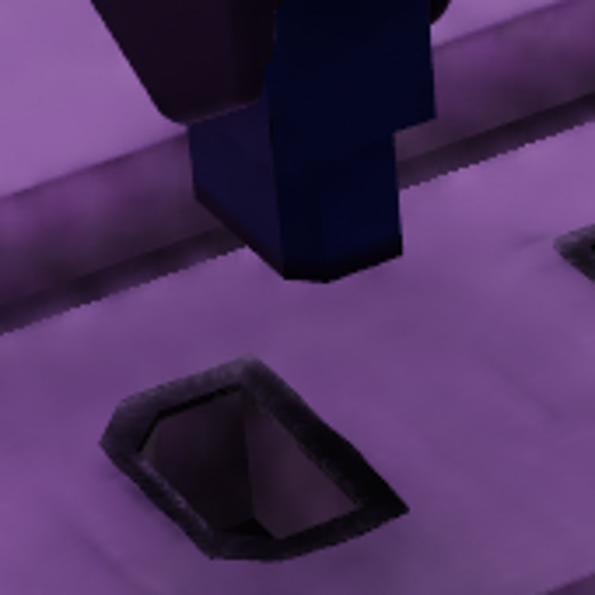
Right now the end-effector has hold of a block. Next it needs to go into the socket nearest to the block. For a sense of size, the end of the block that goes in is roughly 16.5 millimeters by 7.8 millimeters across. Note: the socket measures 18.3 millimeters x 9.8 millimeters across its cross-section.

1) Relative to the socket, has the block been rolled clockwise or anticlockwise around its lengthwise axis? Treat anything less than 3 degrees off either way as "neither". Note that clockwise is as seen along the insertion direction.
neither
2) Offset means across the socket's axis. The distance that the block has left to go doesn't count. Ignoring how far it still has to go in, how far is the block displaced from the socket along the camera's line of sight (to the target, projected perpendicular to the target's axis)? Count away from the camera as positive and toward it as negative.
+5.3 mm
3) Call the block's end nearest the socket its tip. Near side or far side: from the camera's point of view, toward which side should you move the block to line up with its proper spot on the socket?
Near side
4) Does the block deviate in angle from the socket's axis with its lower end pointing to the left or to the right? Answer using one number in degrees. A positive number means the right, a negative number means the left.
0
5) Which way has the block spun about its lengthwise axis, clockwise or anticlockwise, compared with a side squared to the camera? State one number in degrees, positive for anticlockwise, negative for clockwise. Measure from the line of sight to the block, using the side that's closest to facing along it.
26
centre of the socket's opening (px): [238, 466]
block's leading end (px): [290, 220]
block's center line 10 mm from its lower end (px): [278, 88]
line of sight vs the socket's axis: 55 degrees
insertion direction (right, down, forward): [0.07, 0.79, 0.61]
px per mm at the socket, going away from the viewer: 8.4
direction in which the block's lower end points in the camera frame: [0.06, 0.80, 0.60]
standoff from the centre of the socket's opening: 15.6 mm
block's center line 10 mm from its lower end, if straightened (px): [277, 89]
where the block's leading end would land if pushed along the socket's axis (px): [311, 413]
